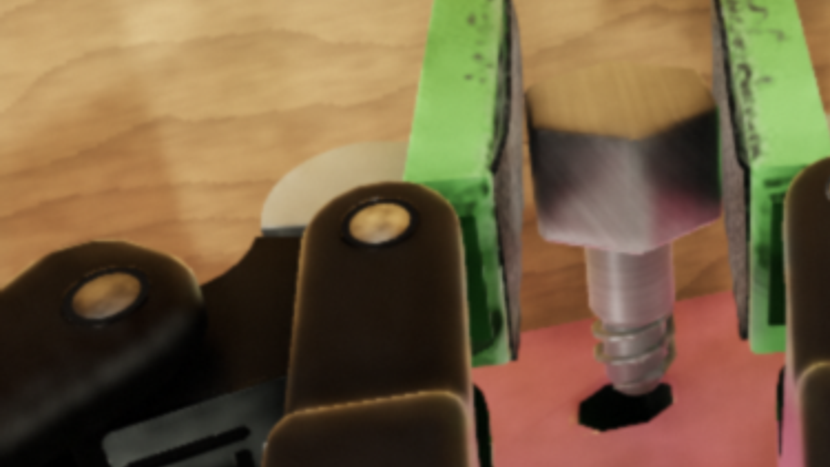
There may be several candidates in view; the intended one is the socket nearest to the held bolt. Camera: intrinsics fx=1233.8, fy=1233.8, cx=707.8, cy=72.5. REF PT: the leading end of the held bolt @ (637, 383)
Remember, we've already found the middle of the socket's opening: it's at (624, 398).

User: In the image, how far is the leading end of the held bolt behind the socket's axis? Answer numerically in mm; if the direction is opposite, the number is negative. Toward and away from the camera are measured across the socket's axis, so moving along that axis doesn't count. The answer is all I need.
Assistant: -1

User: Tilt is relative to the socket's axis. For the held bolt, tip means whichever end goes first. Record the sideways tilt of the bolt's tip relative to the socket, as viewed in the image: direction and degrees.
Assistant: Left, 7°

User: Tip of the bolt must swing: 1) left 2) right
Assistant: 2

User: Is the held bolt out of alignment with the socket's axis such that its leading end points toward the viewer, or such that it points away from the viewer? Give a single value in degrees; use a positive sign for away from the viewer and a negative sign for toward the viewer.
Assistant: 7

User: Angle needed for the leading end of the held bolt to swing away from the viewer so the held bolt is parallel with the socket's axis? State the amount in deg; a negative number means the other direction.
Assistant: -7
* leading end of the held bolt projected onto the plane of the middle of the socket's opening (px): (640, 397)
